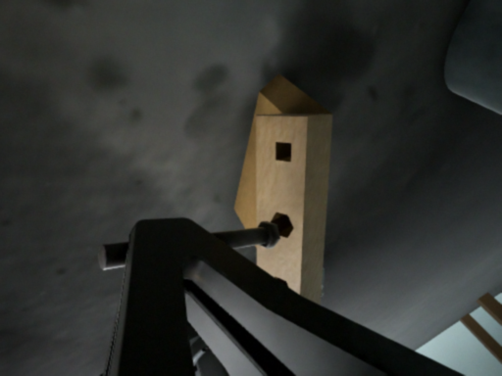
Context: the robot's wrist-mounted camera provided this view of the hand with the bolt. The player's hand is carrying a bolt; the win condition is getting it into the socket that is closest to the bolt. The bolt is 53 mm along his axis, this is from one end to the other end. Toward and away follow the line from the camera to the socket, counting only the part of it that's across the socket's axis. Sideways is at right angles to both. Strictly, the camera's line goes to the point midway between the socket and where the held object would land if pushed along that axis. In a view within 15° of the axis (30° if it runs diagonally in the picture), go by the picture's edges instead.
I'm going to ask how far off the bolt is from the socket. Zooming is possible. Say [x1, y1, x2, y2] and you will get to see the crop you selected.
[200, 180, 340, 320]
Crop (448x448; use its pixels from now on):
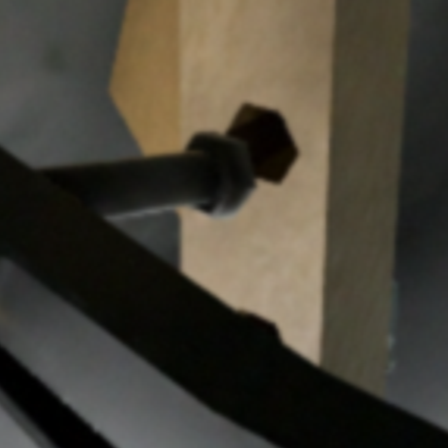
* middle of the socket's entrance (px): (261, 143)
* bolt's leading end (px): (228, 172)
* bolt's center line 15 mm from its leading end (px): (120, 187)
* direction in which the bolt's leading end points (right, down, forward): [0.74, 0.02, 0.68]
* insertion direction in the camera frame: [0.64, -0.21, 0.74]
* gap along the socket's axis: 12 mm
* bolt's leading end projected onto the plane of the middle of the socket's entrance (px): (287, 139)
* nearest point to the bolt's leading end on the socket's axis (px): (202, 176)
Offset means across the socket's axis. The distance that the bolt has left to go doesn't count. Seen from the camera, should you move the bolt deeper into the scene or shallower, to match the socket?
Deeper
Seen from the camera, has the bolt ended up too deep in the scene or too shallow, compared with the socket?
Too shallow
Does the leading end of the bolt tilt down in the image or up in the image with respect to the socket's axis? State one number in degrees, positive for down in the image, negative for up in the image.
15
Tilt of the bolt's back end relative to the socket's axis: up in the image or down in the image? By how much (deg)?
up, 15°
